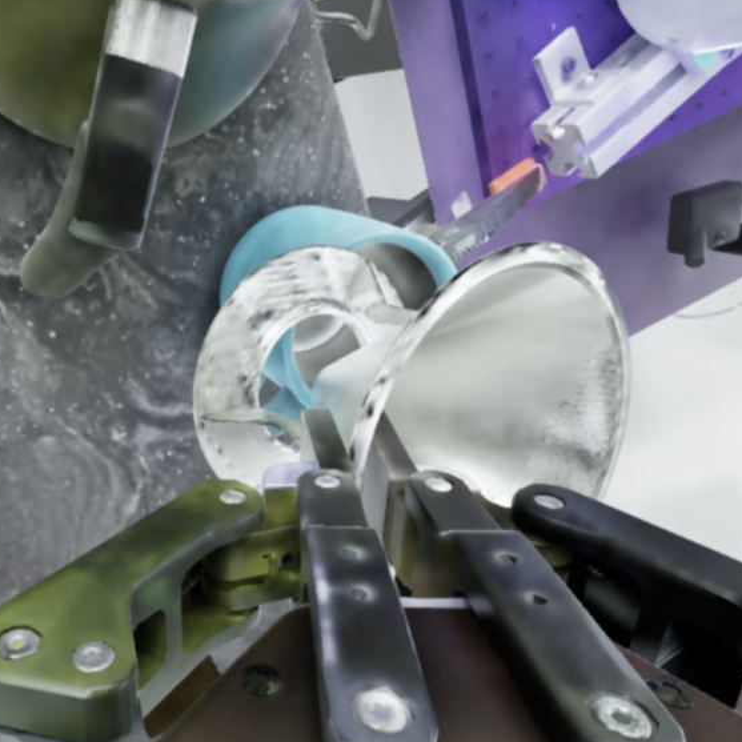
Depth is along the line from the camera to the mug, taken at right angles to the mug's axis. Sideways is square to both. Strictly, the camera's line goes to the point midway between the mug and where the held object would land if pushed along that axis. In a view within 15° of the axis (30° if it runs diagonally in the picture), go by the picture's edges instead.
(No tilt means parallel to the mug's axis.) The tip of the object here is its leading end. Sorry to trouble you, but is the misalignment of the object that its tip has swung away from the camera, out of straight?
No
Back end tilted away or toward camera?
away
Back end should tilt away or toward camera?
toward
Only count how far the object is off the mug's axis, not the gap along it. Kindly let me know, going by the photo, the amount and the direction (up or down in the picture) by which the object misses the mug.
Down, 28.8 mm
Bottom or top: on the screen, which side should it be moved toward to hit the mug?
top
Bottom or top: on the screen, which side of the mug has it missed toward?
bottom
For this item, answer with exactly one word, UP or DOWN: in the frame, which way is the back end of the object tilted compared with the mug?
UP
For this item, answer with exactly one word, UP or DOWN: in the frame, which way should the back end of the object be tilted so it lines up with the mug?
DOWN
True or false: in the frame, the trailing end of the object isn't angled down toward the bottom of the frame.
True
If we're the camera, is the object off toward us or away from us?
toward us
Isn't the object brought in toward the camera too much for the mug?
Yes
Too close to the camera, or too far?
Too close.
